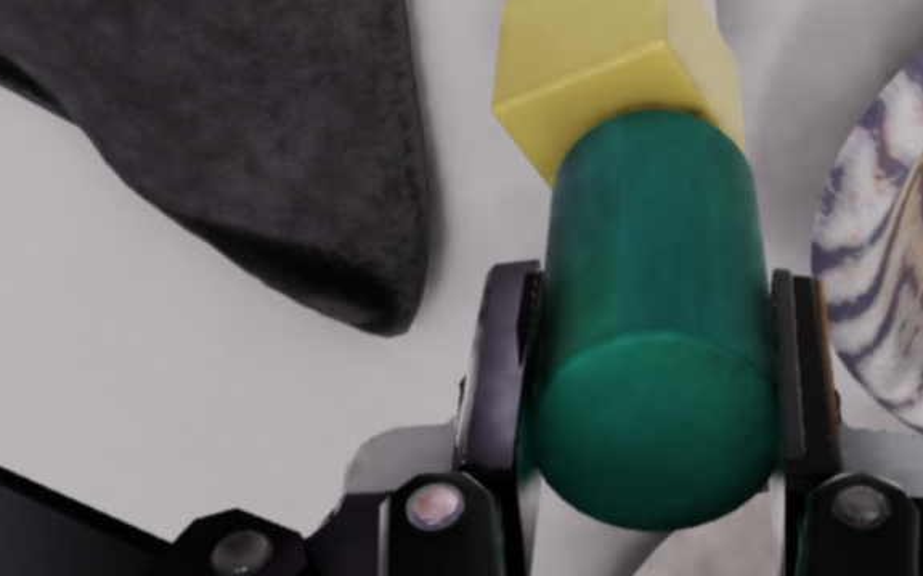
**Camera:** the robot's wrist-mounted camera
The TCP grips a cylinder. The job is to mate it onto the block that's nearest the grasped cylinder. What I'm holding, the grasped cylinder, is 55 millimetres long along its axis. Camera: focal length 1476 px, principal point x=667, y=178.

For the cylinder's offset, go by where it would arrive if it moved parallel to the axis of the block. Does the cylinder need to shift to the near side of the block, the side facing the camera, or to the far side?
near

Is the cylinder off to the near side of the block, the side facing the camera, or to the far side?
far

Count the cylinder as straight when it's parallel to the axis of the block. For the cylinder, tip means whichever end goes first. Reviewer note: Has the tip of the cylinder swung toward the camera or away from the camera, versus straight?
The tip has swung 14° away from the camera.

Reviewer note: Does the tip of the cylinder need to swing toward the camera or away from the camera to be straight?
The tip needs to swing 14° toward the camera.

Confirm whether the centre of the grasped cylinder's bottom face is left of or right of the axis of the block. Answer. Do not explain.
Right

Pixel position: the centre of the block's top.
x=621, y=143

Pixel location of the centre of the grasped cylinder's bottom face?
x=654, y=197

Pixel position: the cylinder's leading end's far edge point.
x=650, y=283

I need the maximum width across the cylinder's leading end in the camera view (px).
203

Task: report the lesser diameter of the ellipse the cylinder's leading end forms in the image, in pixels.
174

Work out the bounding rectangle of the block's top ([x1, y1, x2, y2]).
[487, 40, 749, 234]

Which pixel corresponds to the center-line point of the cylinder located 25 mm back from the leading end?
x=652, y=289

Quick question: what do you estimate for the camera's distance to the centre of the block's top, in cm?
22.5 cm

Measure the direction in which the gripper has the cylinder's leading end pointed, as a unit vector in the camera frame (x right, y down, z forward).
[0.00, -0.49, 0.87]

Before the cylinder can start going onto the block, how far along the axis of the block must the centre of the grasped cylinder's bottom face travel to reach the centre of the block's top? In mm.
7.2 mm

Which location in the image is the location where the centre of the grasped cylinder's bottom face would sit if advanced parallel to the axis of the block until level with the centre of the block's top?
x=654, y=165
